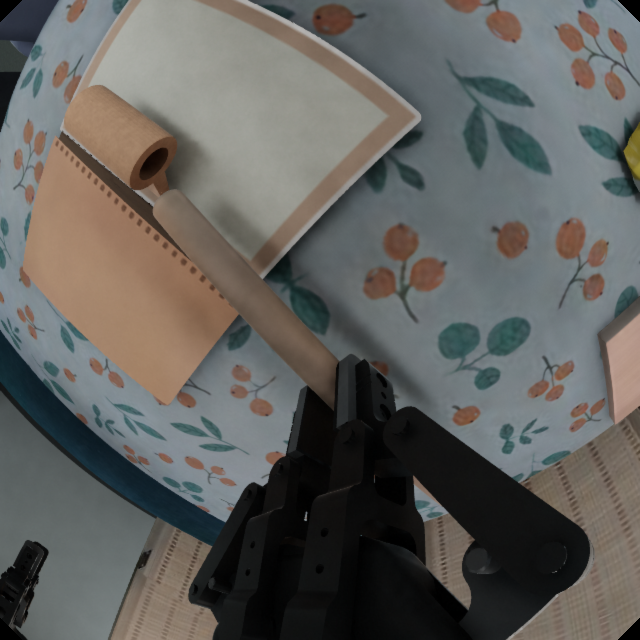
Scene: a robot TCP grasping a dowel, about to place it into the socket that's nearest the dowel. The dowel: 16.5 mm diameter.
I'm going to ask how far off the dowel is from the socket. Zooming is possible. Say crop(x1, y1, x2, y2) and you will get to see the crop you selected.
crop(70, 80, 320, 330)
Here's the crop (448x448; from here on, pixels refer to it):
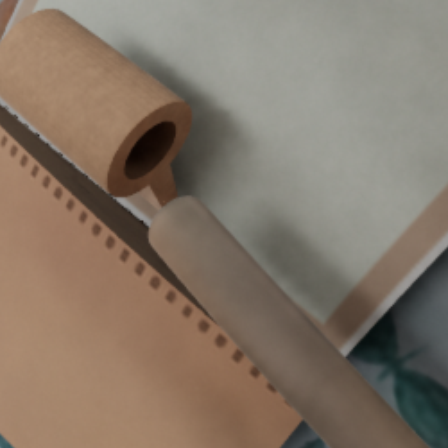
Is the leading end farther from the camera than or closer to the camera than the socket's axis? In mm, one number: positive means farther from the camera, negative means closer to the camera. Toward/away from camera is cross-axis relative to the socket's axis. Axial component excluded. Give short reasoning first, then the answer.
Leading end at (167, 213), socket at (150, 150)
Gap along the axis ≈ 18.6 mm
Pushed straight in, it lands at (121, 173)
Its miss has a component of 7.7 px closer to the camera
Scale that way ≈ 1.69 px/mm
Offset = 7.7 / 1.69 = 4.6 mm
Answer: -4.6
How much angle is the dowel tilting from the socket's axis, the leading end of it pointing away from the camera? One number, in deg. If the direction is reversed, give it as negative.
9
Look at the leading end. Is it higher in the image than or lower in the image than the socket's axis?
Lower
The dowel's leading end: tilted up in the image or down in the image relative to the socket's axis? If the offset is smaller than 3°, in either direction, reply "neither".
Up
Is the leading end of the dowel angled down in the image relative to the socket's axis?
No
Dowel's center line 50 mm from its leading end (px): (292, 354)
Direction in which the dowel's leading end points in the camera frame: [-0.68, -0.73, -0.10]
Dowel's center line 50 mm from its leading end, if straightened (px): (314, 336)
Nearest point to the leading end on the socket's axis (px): (196, 188)
